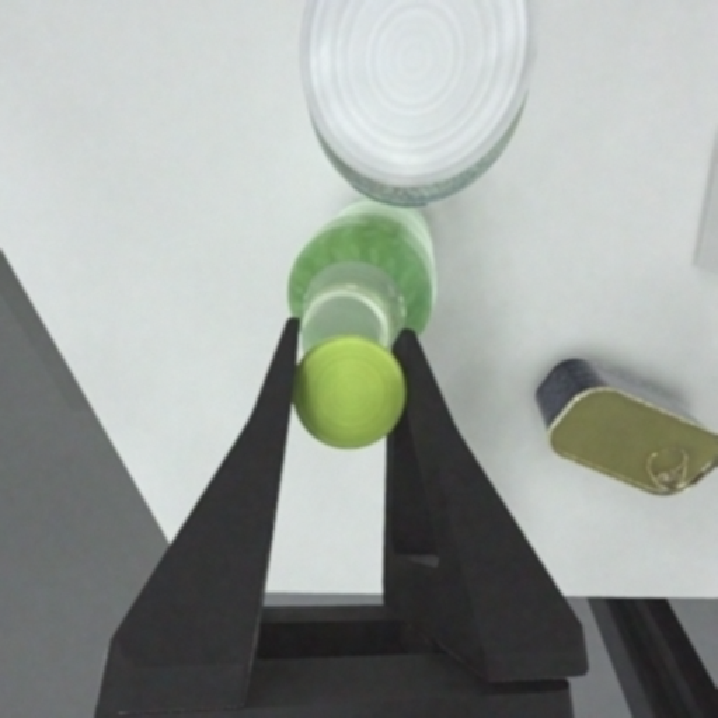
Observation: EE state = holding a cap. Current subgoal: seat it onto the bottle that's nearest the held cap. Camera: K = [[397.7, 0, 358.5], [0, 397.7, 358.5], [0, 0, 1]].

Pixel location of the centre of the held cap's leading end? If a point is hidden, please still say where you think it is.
(345, 388)
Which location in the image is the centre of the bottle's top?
(339, 345)
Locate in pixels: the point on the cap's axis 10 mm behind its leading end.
(350, 392)
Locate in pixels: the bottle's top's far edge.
(329, 378)
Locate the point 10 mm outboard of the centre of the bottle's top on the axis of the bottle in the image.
(334, 360)
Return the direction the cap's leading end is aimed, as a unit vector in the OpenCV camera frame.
[-0.15, -0.01, 0.99]
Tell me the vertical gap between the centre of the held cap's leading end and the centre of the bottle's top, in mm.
19.1 mm
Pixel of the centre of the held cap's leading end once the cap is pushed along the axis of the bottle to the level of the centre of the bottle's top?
(354, 357)
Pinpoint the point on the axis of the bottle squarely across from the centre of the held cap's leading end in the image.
(328, 375)
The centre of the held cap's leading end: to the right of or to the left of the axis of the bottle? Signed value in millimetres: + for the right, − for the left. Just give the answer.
5.9
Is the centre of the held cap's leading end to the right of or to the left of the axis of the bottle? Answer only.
right
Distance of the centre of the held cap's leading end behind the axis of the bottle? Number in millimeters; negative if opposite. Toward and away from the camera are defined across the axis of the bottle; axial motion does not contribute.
2.5
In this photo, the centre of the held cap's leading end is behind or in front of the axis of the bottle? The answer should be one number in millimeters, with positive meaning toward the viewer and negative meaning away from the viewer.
-2.5
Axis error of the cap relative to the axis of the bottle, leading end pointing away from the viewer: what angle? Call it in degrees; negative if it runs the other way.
31
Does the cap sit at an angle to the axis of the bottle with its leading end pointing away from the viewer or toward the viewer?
away
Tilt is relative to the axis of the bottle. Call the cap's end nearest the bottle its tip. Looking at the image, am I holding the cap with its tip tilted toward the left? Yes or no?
Yes
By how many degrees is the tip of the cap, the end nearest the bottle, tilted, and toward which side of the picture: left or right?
6° to the left
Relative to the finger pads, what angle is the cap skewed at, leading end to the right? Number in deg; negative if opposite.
1
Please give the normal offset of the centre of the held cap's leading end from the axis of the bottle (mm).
6.4 mm
